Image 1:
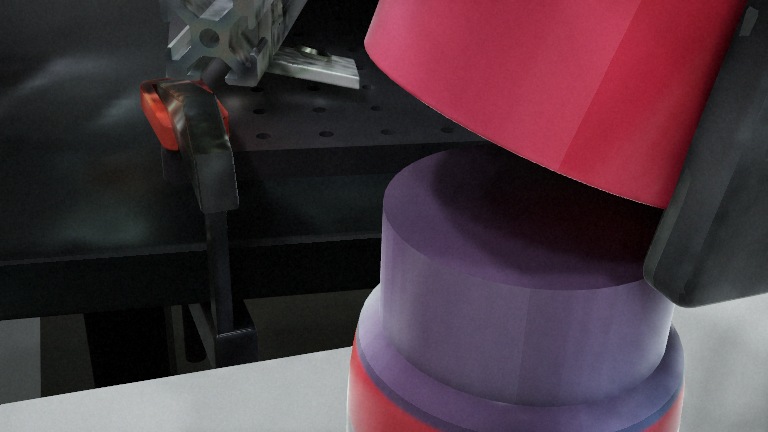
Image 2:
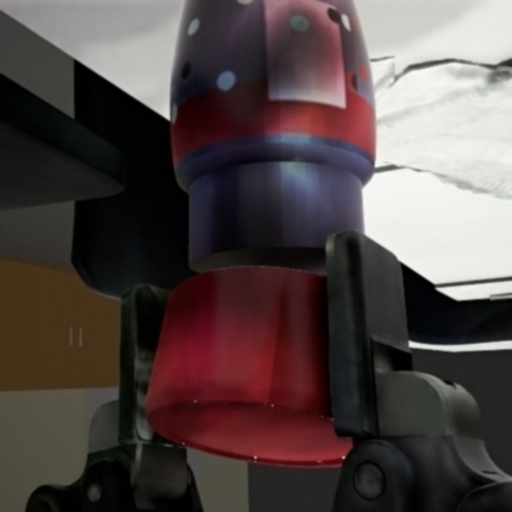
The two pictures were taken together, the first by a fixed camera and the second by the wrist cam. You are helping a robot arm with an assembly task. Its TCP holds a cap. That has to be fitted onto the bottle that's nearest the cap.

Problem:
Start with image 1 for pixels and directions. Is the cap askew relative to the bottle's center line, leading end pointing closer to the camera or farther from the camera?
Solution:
closer
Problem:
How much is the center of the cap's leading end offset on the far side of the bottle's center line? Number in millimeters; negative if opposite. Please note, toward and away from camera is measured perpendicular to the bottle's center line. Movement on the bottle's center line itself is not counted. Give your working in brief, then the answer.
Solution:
Image 1: leading end at (545, 116), bottle at (534, 205)
Image 2: leading end at (275, 321), bottle at (278, 266)
Let g be the gap along the axis, d the offset away from image 1's camera, and s the offset to the right in image 1
s ≈ -0.1 mm
In image 1 it looks 11.9 mm out along the axis: 0.88 g + 0.47 d = 11.9
In image 2 it looks -1.1 mm across the axis (right is positive): -0.99 d + 0.1 s = -1.1
Solving: g = 12.9 mm, d = 1.1 mm
Answer: 1.1
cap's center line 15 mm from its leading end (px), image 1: (596, 10)
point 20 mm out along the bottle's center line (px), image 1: (552, 68)
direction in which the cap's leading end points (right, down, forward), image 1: [-0.36, 0.86, 0.36]
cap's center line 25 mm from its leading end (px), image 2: (261, 429)
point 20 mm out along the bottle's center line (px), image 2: (281, 351)
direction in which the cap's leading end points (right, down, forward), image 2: [0.13, -0.86, 0.50]
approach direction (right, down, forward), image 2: [-0.03, -0.98, 0.20]
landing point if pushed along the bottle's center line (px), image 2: (273, 266)
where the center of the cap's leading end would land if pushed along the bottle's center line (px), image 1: (534, 201)
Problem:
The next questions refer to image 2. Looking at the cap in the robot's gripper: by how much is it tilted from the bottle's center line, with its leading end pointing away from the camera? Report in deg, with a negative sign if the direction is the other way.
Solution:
19
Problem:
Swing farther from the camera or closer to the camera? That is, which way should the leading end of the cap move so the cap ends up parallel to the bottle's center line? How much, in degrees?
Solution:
closer, 19 deg
